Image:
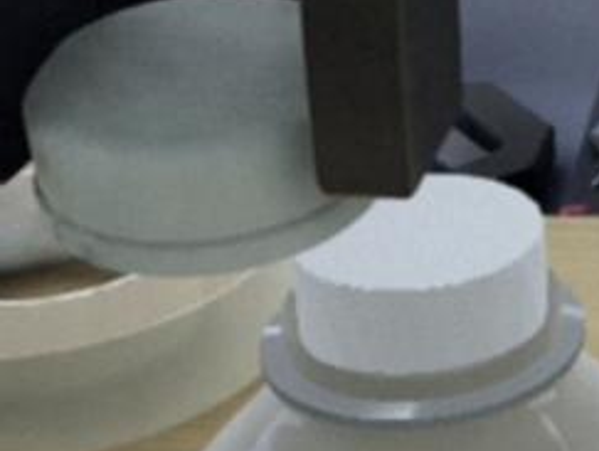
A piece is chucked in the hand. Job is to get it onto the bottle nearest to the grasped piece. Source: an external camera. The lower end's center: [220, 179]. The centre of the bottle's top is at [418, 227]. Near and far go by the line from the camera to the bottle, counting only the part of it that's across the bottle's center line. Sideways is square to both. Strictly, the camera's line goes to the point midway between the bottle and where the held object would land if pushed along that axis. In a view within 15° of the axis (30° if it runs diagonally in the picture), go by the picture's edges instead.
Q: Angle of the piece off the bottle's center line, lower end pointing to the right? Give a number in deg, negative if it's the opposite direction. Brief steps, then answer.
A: Lower end at [220, 179]
10 mm back along its center line: [202, 80]
If it were straight, that would be at [207, 72]
The difference has a component of 4.3 px to the left
At about 12.99 px/mm, that's 4.3 / 12.99 = 0.3 mm
Its upper end leans asin(0.3 / 10) = 2° that way, so its lower end points to the right
=> 2
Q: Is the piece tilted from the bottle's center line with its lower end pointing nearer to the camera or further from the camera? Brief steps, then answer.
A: If it were straight, the piece would be seen about 64° from end-on
It's seen about 57° from end-on
Its upper end leans 64 - 57 = 7° nearer to the camera, so its lower end points further from the camera
=> further
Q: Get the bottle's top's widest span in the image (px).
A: 257 px
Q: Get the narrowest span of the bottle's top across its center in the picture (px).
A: 114 px
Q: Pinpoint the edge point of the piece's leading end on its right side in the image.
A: [390, 157]
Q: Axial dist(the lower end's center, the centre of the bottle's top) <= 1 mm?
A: no
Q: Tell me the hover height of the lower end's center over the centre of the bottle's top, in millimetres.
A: 6.7 mm
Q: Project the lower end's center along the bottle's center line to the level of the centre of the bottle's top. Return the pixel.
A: [229, 247]
